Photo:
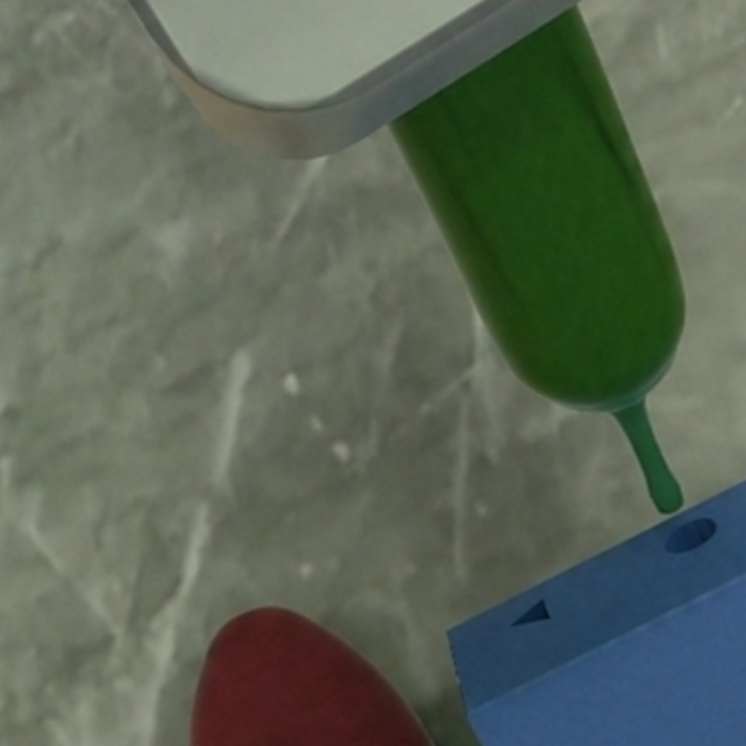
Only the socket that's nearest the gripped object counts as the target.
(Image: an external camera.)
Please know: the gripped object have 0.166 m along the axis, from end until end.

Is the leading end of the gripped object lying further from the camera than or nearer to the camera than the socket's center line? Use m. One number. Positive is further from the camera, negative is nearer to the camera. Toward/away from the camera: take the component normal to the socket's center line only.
0.005

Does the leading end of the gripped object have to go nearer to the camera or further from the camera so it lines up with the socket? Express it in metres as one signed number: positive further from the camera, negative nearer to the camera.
-0.005

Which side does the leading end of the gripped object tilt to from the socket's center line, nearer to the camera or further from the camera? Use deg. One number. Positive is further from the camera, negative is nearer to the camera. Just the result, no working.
15

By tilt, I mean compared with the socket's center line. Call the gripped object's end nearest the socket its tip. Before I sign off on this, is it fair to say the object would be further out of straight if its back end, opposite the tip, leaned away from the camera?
No

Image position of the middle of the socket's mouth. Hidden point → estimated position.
(690, 535)

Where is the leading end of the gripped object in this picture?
(670, 504)

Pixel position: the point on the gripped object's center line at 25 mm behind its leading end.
(616, 382)

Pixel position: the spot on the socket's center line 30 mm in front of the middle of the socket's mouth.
(606, 365)

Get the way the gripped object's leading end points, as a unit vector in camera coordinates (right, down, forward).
[0.37, 0.71, 0.60]

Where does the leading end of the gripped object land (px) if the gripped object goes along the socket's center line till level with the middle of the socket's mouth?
(680, 524)
